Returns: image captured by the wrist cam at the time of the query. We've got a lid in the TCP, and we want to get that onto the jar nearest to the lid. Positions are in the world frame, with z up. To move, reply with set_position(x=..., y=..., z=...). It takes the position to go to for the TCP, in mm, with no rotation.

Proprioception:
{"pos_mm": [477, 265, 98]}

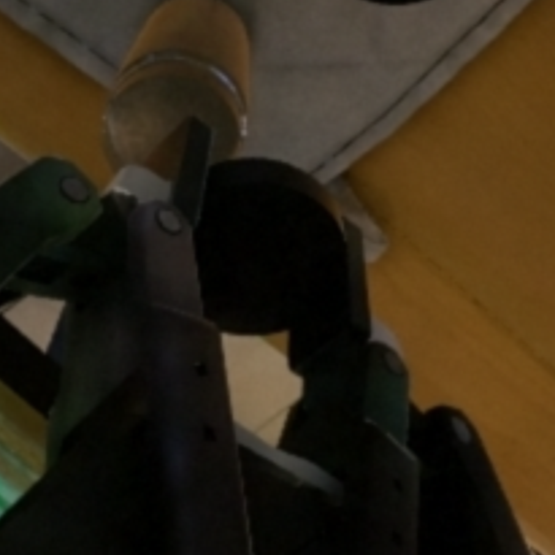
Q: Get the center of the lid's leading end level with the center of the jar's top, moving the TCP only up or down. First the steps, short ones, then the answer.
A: Now at [477, 265, 98]
Move by [0, 0, -18]
x: 477 + 0 = 477
y: 265 + 0 = 265
z: 98 - 18 = 80
Answer: set_position(x=477, y=265, z=80)
